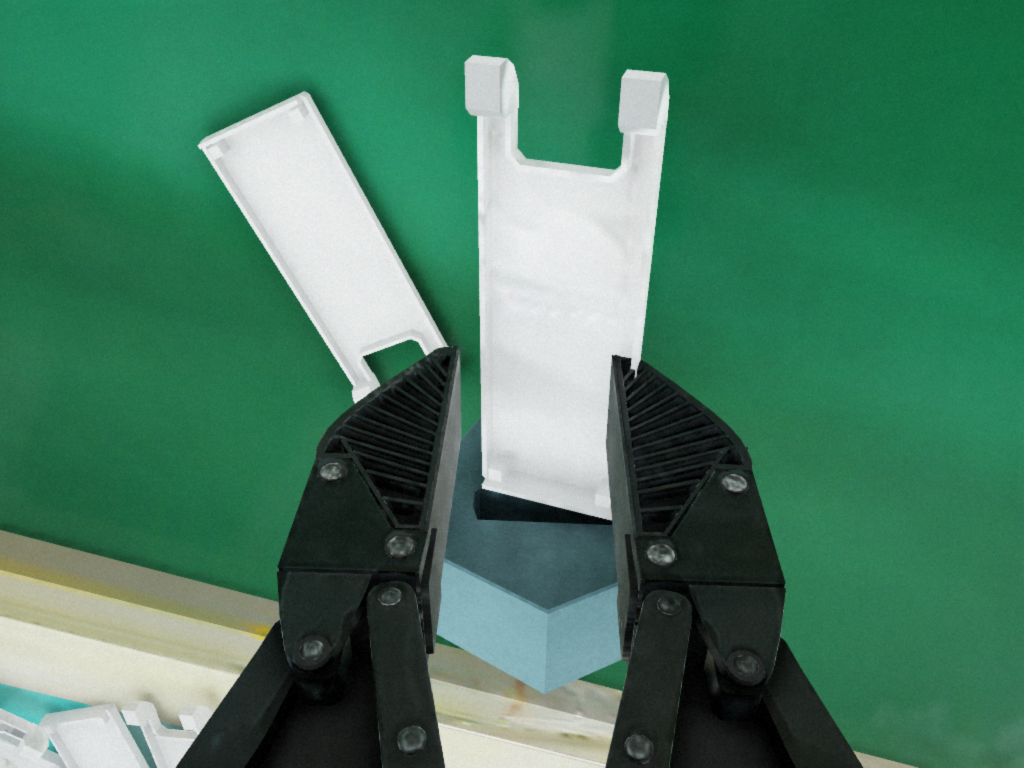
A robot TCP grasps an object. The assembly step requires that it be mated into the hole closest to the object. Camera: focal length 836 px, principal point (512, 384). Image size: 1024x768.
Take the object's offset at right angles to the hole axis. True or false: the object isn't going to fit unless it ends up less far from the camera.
True
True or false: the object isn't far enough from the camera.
False
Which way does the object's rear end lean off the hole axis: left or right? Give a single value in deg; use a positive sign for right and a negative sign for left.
0
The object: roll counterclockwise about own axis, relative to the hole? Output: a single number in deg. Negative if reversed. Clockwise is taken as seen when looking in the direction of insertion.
-17
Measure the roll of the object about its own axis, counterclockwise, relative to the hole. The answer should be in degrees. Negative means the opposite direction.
-17
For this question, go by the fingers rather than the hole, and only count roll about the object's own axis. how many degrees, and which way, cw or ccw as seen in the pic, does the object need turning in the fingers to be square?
18° ccw
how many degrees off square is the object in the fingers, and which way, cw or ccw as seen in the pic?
18° cw
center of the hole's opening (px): (550, 506)
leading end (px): (550, 492)
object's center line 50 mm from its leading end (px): (558, 324)
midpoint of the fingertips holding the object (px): (558, 388)
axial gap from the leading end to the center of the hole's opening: 3 mm
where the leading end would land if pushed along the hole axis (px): (550, 502)
